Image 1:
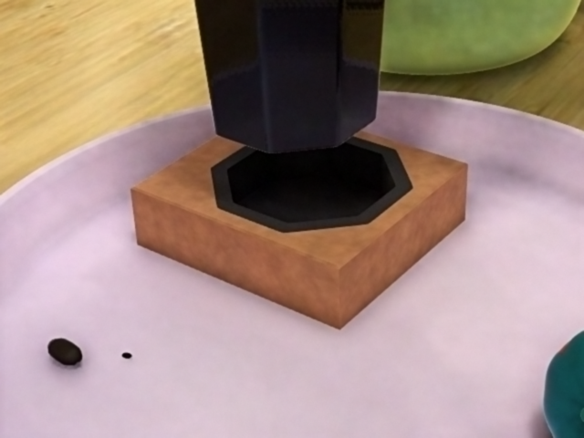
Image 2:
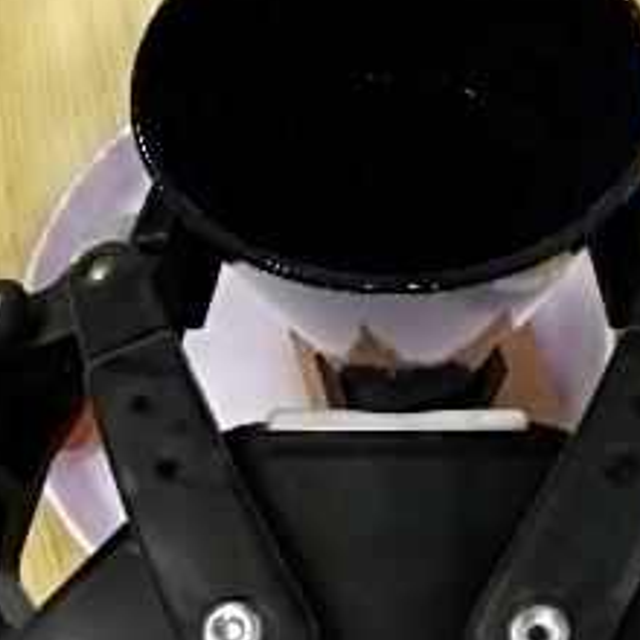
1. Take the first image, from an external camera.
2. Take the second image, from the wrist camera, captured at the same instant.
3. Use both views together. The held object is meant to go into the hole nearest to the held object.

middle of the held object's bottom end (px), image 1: [292, 113]
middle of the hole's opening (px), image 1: [309, 177]
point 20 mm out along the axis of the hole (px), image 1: [308, 124]
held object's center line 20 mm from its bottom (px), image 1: [289, 56]
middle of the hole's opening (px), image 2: [410, 364]
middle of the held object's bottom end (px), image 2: [408, 323]
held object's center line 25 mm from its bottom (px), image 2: [406, 296]
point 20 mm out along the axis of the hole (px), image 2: [410, 349]
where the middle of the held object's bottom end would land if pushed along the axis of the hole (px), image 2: [408, 345]
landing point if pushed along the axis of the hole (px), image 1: [294, 184]

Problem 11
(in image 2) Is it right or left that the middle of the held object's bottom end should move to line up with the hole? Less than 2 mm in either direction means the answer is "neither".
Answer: neither

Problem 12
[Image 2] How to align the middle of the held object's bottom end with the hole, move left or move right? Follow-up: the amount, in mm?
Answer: right, 0.6 mm

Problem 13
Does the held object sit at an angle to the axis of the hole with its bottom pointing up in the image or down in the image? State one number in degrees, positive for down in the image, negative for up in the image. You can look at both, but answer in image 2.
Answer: 0

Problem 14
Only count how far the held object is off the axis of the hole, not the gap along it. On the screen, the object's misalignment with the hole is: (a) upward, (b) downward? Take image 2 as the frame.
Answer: (a) upward
